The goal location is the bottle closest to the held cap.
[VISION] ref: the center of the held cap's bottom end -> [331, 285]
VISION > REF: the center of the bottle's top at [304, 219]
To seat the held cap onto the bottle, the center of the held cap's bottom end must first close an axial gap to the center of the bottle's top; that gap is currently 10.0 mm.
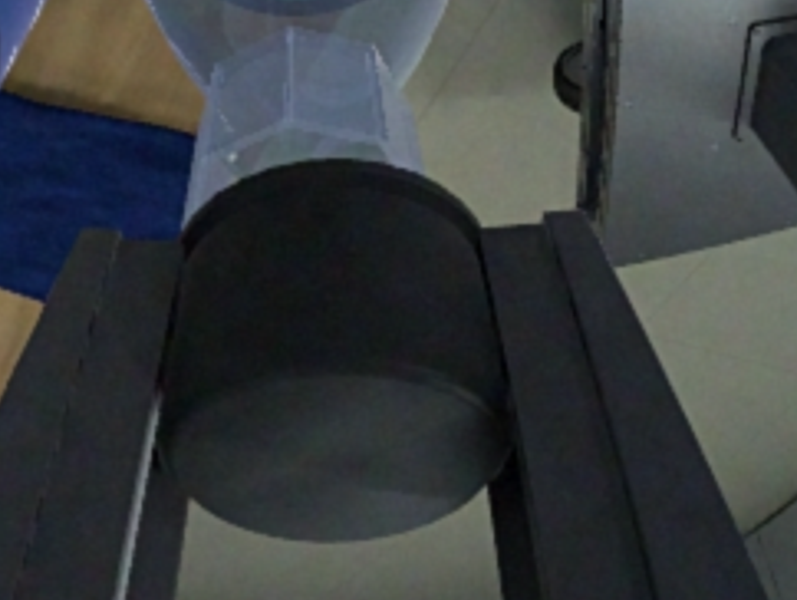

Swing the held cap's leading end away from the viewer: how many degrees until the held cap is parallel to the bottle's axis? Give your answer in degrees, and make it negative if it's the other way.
-0.5

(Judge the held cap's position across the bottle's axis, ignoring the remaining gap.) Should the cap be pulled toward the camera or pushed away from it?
pulled

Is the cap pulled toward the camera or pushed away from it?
pushed

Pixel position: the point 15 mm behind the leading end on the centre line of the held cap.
[334, 385]

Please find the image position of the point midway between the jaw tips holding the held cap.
[334, 306]

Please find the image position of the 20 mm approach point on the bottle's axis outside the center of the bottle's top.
[307, 341]

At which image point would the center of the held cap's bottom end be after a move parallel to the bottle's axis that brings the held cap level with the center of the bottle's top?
[328, 229]

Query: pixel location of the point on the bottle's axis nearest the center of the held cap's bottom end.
[305, 276]
